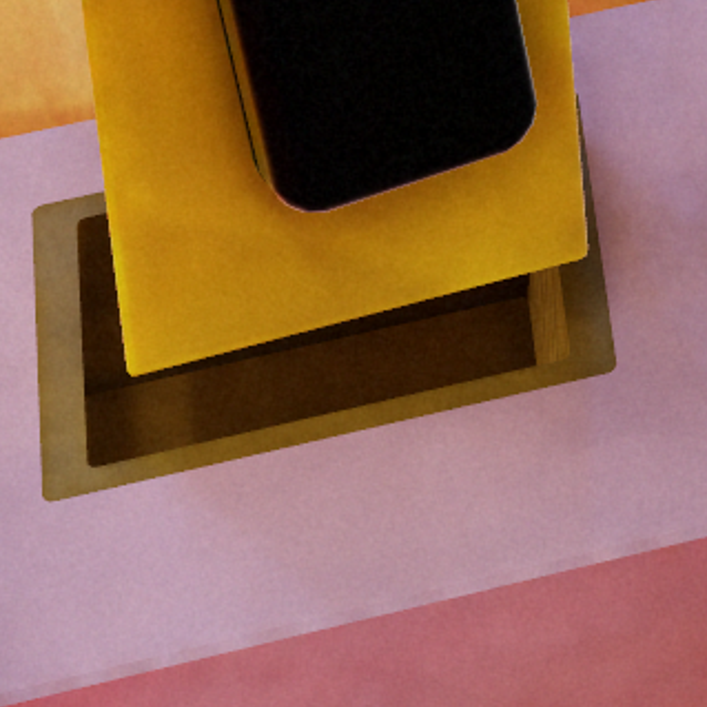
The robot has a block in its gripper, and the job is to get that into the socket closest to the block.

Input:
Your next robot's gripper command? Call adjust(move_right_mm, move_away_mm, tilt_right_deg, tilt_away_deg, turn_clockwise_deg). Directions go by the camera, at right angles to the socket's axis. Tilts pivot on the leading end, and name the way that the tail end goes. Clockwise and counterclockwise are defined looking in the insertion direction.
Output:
adjust(-2.4, -1.8, 7, -11, 0)
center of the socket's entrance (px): [320, 287]
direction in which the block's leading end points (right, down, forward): [0.09, 0.86, 0.50]
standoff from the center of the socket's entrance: 4.0 mm
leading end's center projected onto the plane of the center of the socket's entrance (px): [351, 275]
